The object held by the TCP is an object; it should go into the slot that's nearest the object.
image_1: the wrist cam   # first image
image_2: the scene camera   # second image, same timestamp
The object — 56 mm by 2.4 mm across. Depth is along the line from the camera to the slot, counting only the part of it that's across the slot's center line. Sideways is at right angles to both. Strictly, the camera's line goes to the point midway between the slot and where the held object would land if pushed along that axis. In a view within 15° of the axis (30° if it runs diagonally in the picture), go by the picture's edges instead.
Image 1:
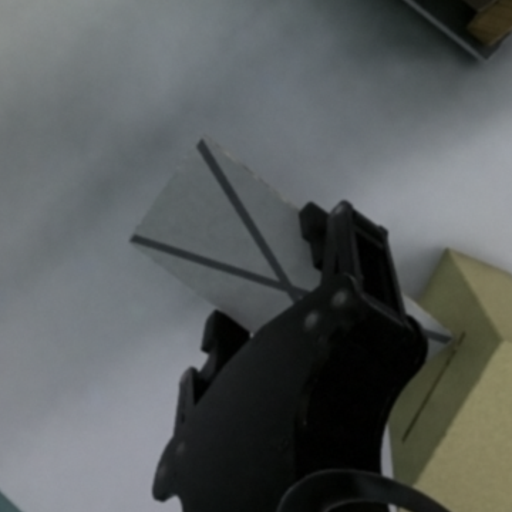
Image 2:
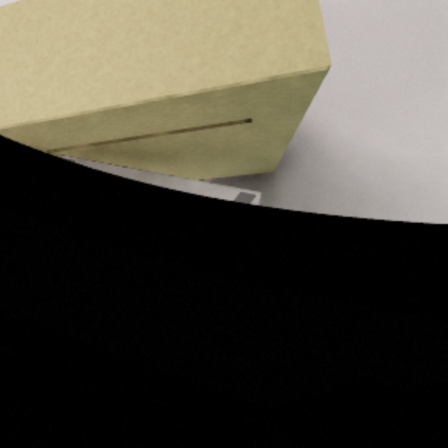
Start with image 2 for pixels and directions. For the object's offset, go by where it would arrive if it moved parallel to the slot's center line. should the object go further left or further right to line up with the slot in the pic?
further left

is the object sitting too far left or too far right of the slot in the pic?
too far right

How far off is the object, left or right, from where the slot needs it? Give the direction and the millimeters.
2.3 mm right

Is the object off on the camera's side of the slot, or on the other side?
the other side

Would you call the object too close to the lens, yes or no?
No

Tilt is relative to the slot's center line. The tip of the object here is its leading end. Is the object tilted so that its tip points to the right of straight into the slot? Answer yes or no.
yes

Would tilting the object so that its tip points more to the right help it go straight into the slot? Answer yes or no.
no
